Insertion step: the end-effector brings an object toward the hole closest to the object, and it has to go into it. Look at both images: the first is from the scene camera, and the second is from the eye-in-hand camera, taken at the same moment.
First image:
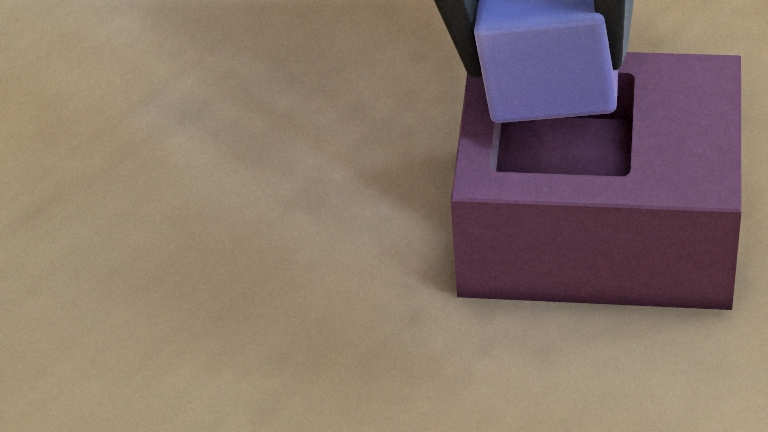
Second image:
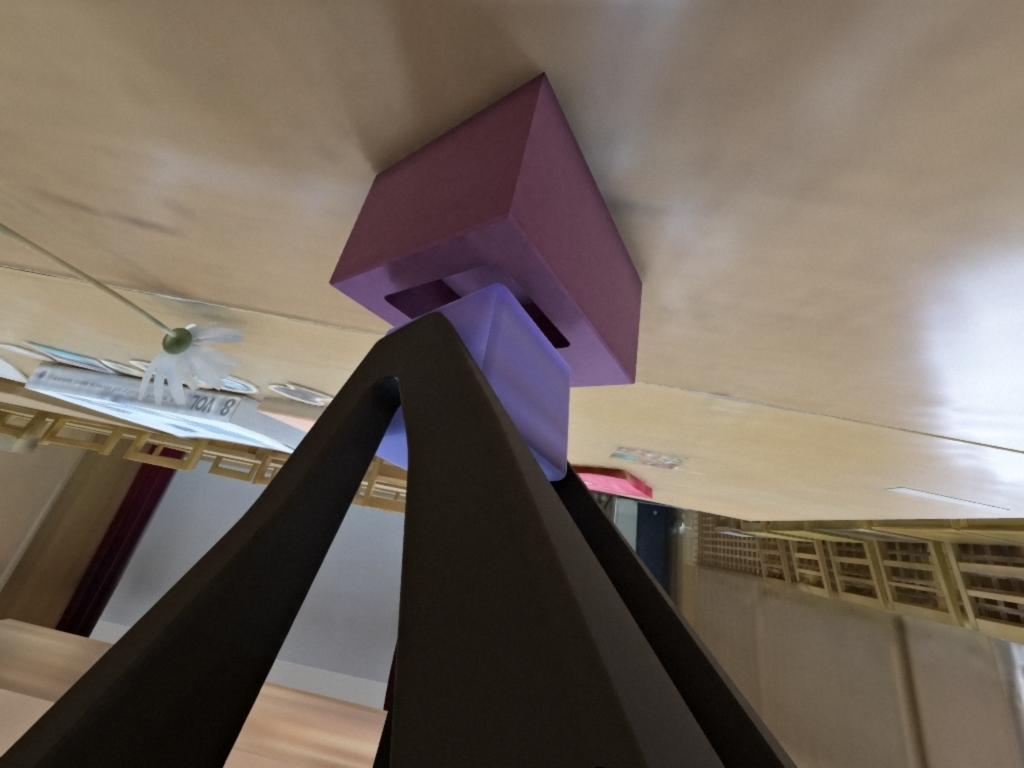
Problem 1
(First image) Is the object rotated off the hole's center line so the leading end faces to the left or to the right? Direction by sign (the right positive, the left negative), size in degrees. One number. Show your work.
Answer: Leading end at [557, 83]
20 mm back along its center line: [544, 9]
If it were straight, that would be at [556, 18]
The difference has a component of 11.6 px to the left
At about 4.5 px/mm, that's 11.6 / 4.5 = 2.6 mm
Its rear end leans asin(2.6 / 20) = 7° that way, so its leading end points to the right
Final answer: 7

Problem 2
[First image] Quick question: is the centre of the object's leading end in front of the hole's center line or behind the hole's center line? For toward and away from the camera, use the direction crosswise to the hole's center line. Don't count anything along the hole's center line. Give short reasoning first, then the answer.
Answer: The first image: leading end at [557, 83], hole at [563, 121]
The second image: leading end at [481, 347], hole at [479, 322]
Let g be the gap along the axis, d the offset away from the first image's camera, and s the offset to the right in the first image
s ≈ -1.4 mm
In the first image it looks 8.8 mm out along the axis: 0.7 g + 0.71 d = 8.8
In the second image it looks 5.1 mm out along the axis: 0.88 g - 0.36 d + 0.32 s = 5.1
Solving: g = 8.1 mm, d = 4.4 mm
Final answer: behind

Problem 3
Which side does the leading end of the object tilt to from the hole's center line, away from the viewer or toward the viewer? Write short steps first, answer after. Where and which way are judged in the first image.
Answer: Leading end at [557, 83]
20 mm back along its center line: [544, 9]
If it were straight, that would be at [556, 18]
The difference has a component of 10.6 px away from the viewer
At about 3.03 px/mm, that's 10.6 / 3.03 = 3.5 mm
Its rear end leans asin(3.5 / 20) = 10° that way, so its leading end points toward the viewer
Final answer: toward
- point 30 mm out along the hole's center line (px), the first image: [563, 25]
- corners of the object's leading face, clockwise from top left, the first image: [500, 52], [620, 41], [617, 115], [491, 126]
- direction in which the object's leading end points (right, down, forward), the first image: [0.19, 0.78, 0.59]
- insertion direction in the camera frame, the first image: [0.07, 0.67, 0.74]
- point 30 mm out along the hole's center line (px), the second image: [447, 447]
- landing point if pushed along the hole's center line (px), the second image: [489, 315]
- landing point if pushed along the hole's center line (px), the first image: [557, 108]

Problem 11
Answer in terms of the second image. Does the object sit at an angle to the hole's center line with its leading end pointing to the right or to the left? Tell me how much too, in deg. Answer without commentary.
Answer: 1° left

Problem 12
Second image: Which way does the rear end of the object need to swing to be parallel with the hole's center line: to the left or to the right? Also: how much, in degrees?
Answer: 1° left

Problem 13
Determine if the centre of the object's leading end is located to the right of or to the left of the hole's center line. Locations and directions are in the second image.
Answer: right

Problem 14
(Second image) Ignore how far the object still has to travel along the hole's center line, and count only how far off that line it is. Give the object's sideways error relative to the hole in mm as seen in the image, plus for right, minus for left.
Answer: +1.8 mm
